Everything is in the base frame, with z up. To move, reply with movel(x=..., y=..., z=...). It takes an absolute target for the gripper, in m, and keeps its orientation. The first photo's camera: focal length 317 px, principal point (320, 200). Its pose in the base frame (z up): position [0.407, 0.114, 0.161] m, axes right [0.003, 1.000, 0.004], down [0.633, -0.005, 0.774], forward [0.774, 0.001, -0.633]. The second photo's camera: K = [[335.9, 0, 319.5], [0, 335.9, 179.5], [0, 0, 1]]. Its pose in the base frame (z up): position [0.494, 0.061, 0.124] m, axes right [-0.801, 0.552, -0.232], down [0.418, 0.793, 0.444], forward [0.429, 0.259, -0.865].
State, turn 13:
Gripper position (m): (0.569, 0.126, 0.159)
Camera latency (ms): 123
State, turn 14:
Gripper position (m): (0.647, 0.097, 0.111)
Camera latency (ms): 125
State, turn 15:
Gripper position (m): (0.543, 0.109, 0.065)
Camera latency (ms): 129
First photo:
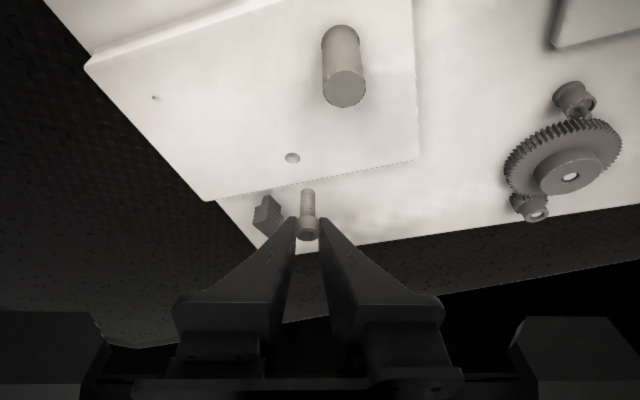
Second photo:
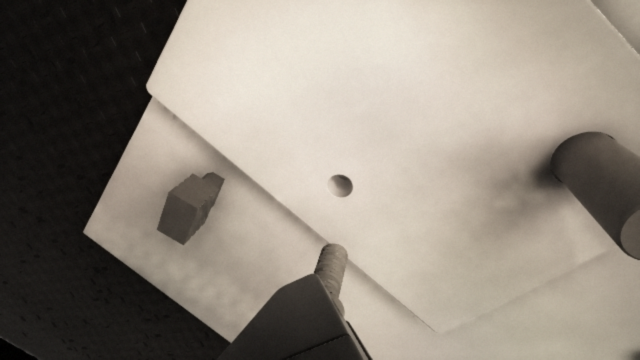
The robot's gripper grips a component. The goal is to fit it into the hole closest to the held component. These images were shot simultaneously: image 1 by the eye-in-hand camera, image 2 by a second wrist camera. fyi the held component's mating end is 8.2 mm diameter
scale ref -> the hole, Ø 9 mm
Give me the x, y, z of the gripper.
(0.543, 0.109, 0.065)

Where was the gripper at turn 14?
(0.647, 0.097, 0.111)

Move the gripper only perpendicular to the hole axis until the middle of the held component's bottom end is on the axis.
movel(x=0.540, y=0.099, z=0.065)

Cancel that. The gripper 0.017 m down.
movel(x=0.543, y=0.109, z=0.048)

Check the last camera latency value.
129 ms
